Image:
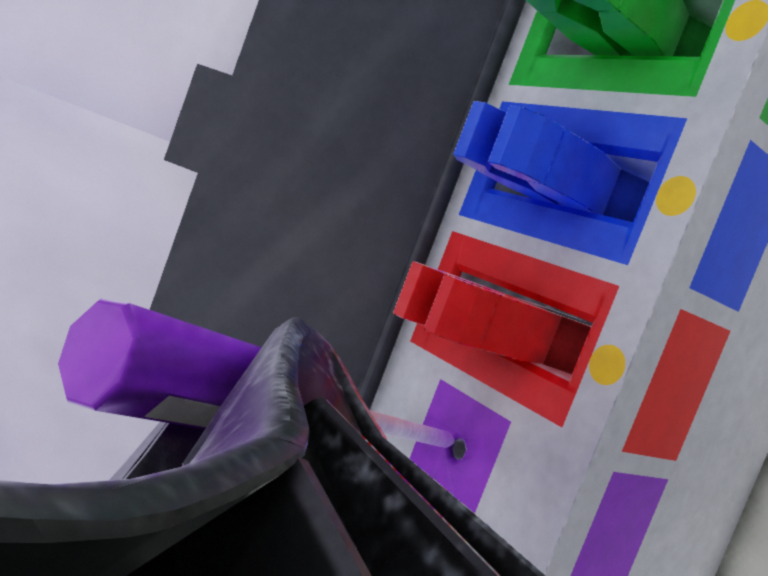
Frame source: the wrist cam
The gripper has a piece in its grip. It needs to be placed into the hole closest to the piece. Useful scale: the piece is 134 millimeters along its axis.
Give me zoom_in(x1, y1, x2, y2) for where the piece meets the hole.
zoom_in(370, 360, 520, 510)
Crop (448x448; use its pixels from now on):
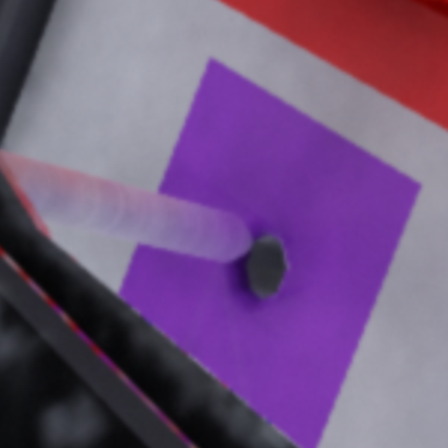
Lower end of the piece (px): (241, 241)
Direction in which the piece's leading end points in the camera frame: [0.49, 0.28, 0.82]
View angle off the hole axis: 44°
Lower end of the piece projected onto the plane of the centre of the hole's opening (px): (266, 245)

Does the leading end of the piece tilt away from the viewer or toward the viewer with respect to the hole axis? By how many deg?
19° away

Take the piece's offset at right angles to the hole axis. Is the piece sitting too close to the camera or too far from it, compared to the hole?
Too close

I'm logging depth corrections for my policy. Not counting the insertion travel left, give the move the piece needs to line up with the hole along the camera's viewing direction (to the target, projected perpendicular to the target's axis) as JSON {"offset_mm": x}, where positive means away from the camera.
{"offset_mm": 1.9}

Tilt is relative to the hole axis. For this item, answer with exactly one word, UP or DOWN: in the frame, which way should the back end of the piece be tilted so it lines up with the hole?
DOWN
